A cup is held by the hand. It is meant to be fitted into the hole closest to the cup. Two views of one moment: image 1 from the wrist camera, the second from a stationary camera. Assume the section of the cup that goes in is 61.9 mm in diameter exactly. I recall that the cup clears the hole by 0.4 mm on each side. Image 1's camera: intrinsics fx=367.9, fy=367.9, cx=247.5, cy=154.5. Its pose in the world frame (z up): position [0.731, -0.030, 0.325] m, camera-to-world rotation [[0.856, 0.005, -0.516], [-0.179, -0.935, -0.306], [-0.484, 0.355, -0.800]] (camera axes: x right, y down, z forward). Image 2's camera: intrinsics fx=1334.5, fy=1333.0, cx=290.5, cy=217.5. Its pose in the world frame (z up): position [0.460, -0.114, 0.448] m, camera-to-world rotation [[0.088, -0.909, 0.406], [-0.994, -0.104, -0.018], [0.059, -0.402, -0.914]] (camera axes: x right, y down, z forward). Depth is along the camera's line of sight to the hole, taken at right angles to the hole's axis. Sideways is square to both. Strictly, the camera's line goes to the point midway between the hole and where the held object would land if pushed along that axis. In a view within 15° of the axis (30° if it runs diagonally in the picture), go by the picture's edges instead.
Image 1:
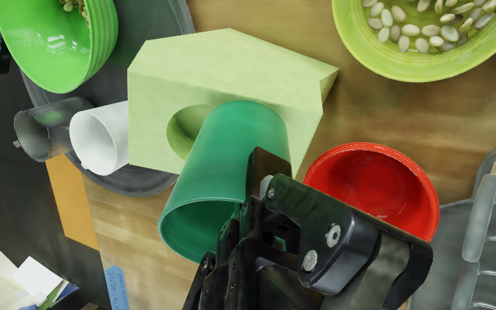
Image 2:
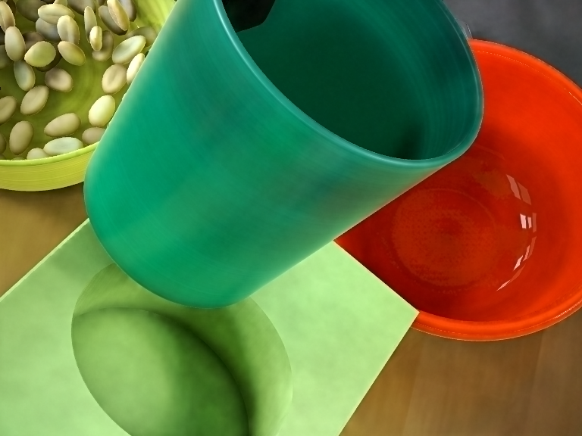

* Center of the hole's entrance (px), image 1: [208, 139]
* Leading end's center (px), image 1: [245, 130]
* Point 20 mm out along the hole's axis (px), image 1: [204, 157]
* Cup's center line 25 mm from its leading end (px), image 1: [241, 158]
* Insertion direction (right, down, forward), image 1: [0.08, -0.68, 0.73]
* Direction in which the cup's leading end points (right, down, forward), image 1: [0.10, -0.74, 0.66]
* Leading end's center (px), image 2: [176, 219]
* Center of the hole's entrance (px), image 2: [185, 354]
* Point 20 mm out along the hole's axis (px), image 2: [219, 312]
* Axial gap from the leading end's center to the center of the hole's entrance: 11.9 mm
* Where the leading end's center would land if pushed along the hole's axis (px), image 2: [158, 245]
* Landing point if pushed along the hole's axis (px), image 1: [246, 120]
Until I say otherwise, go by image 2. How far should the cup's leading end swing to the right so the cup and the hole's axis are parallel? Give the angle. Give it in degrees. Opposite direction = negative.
5
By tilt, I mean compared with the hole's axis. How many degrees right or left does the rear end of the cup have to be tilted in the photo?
5° left.
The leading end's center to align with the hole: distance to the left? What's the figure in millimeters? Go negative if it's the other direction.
-23.2
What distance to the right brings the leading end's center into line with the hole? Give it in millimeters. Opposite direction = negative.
23.2
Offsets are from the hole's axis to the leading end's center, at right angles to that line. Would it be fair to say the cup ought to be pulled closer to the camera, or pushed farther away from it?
pulled
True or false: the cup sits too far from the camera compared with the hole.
True
